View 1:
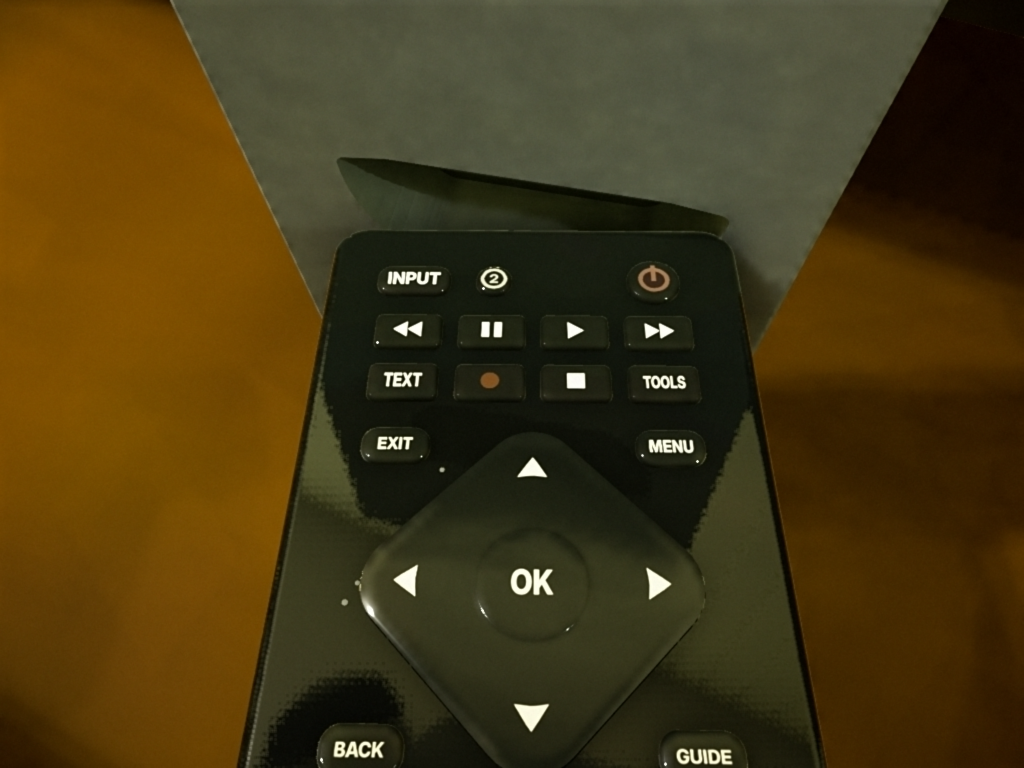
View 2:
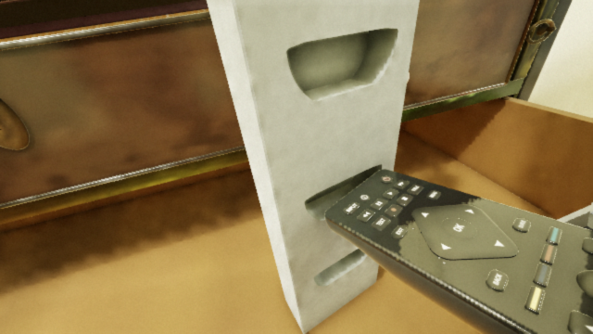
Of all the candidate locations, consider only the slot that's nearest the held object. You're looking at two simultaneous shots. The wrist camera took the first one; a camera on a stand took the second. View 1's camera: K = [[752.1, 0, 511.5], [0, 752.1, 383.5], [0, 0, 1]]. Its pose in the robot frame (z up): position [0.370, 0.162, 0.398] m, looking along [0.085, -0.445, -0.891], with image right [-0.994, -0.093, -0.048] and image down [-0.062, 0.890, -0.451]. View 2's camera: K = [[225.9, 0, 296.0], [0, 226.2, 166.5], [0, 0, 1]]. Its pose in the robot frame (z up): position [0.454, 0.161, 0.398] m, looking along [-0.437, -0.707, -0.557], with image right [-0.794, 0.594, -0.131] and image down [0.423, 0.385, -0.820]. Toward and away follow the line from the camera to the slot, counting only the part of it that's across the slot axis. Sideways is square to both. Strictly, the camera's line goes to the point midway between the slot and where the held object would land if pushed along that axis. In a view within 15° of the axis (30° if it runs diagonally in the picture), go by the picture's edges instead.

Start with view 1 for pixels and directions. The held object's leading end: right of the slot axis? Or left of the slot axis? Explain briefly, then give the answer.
Leading end at [532, 272], slot at [527, 231]
Gap along the axis ≈ 5.5 mm
Pushed straight in, it lands at [540, 243]
Its miss has a component of 15.5 px right
Scale that way ≈ 6.55 px/mm
Offset = 15.5 / 6.55 = 2.4 mm
Answer: right
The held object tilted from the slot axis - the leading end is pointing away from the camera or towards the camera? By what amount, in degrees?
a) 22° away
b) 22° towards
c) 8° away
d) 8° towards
c
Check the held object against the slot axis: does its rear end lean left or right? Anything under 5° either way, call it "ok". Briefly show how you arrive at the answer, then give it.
Leading end at [532, 272]
50 mm back along its center line: [531, 604]
If it were straight, that would be at [450, 605]
The difference has a component of 75.1 px right
At about 8.43 px/mm, that's 75.1 / 8.43 = 8.9 mm
Its rear end leans asin(8.9 / 50) = 10° that way, so its leading end points left
Answer: right
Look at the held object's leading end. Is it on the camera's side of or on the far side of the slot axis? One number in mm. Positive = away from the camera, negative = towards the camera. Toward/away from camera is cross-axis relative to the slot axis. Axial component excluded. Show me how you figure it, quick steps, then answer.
View 1: leading end at [532, 272], slot at [527, 231]
View 2: leading end at [355, 201], slot at [346, 194]
Let g be the gap along the axis, d the offset away from view 1's camera, and s the offset to the right in view 1
s ≈ 2.4 mm
In view 1 it looks 5.6 mm out along the axis: 0.8 g + 0.6 d - 0.01 s = 5.6
In view 2 it looks -0.2 mm across the axis (down is positive): 0.72 d - 0.7 s = -0.2
Solving: g = 5.5 mm, d = 2.1 mm
Answer: 2.1
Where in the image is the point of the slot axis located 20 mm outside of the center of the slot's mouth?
[497, 344]
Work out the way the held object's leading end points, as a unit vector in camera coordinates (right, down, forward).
[0.02, -0.84, 0.54]
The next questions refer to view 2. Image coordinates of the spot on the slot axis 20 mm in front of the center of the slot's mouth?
[371, 214]
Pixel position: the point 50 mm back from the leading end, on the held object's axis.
[452, 245]
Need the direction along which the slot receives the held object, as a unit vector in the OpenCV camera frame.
[-0.49, -0.43, 0.75]
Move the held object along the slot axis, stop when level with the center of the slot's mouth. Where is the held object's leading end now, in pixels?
[348, 196]
